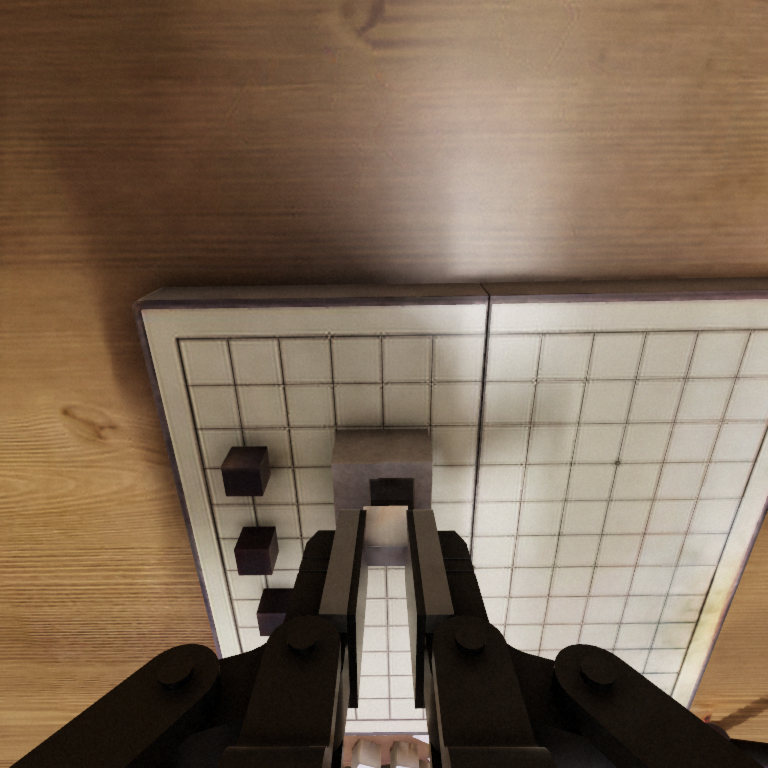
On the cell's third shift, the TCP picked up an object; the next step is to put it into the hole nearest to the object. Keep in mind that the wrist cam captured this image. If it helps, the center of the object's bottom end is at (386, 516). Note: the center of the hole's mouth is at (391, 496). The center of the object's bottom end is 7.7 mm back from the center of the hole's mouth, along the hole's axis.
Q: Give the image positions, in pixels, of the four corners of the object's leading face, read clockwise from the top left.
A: (363, 505), (408, 505), (408, 526), (366, 527)
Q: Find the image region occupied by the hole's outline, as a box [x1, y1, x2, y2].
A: [368, 478, 414, 514]
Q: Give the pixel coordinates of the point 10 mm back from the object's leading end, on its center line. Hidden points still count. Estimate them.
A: (386, 554)
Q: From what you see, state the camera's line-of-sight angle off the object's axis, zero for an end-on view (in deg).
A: 61
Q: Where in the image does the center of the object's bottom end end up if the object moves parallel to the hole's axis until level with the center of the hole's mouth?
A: (386, 497)
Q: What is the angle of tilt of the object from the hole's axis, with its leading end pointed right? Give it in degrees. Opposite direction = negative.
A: 1
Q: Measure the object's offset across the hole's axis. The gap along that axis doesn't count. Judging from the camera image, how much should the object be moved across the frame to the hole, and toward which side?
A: 2 mm toward the right
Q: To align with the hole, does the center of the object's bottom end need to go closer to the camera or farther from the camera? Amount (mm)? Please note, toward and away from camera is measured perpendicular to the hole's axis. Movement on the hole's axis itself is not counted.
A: 0 mm
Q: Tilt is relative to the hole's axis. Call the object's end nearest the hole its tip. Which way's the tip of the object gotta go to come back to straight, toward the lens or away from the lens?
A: Away
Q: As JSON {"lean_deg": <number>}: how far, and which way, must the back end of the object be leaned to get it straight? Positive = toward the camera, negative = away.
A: {"lean_deg": 21}
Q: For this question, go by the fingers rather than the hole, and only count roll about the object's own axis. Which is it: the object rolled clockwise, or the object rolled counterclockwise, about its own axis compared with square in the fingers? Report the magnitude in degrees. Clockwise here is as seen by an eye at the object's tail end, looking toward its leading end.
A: 2 deg counterclockwise
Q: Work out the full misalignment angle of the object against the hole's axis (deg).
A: 21
